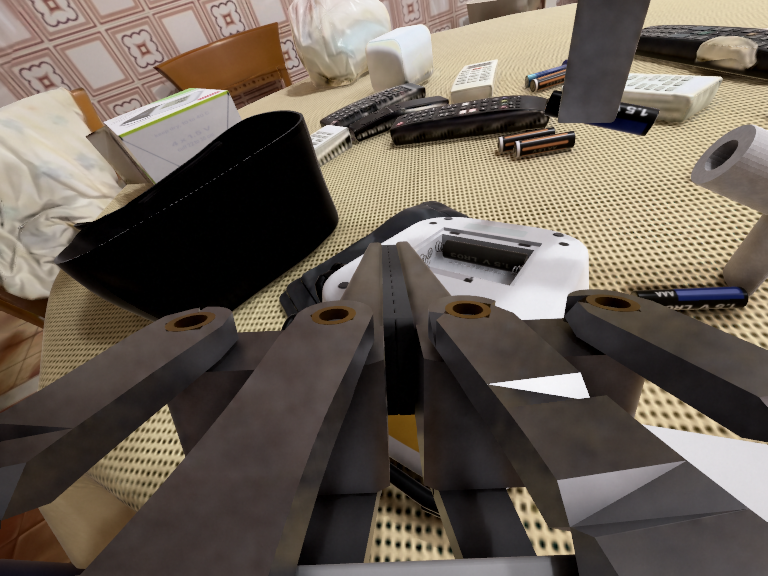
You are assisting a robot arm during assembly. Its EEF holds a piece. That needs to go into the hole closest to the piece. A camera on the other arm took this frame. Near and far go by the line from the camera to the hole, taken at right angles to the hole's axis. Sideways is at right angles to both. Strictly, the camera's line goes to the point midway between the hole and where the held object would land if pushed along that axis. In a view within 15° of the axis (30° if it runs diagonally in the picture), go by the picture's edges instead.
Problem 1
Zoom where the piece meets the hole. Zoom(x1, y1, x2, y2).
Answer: zoom(558, 50, 768, 260)
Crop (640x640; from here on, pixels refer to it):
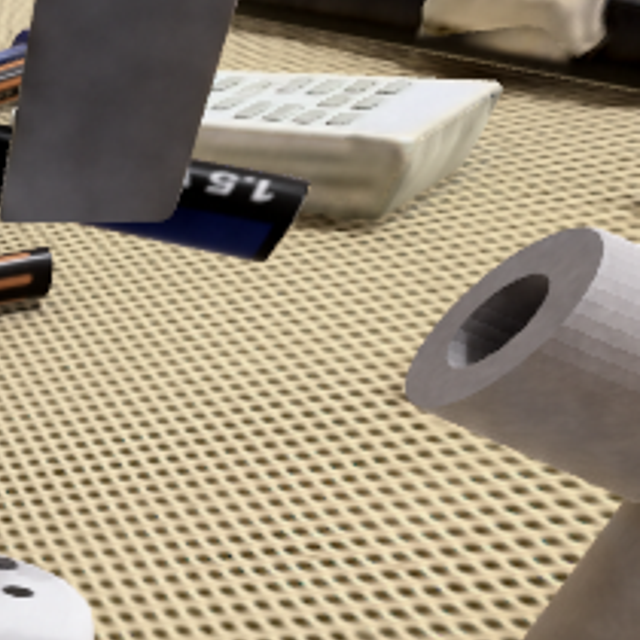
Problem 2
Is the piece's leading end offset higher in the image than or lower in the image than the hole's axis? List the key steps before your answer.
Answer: Leading end at (289, 223), hole at (496, 321)
Gap along the axis ≈ 29.5 mm
Pushed straight in, it lands at (495, 310)
Its miss has a component of 10.7 px toward the top of the picture
Scale that way ≈ 10.19 px/mm
Offset = 10.7 / 10.19 = 1.1 mm
Answer: Higher
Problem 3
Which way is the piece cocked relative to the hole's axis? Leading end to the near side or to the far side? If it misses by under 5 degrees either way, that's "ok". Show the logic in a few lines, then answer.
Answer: If it were straight, the piece would be seen about 71° from end-on
It's seen about 85° from end-on
Its rear end leans 85 - 71 = 14° to the far side, so its leading end points to the near side
Answer: Near side
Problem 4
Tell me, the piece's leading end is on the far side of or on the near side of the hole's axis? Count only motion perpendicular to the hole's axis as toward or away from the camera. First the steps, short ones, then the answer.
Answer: Leading end at (289, 223), hole at (496, 321)
Gap along the axis ≈ 29.5 mm
Pushed straight in, it lands at (495, 310)
Its miss has a component of 8.3 px to the far side
Scale that way ≈ 3.97 px/mm
Offset = 8.3 / 3.97 = 2.1 mm
Answer: Far side
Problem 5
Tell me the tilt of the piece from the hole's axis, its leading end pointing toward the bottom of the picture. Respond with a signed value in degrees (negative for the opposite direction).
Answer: -11
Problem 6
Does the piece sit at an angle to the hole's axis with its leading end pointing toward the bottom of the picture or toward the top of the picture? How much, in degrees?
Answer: Up, 11 degrees
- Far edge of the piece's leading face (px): (287, 220)
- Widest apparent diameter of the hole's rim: 132 px
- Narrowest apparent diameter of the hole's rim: 47 px
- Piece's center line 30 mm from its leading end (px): (62, 178)
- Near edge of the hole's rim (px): (520, 331)
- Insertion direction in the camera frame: [0.89, 0.44, -0.07]
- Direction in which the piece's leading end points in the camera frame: [0.83, 0.42, -0.37]
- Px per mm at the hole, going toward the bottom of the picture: 10.2
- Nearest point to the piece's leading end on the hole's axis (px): (288, 233)
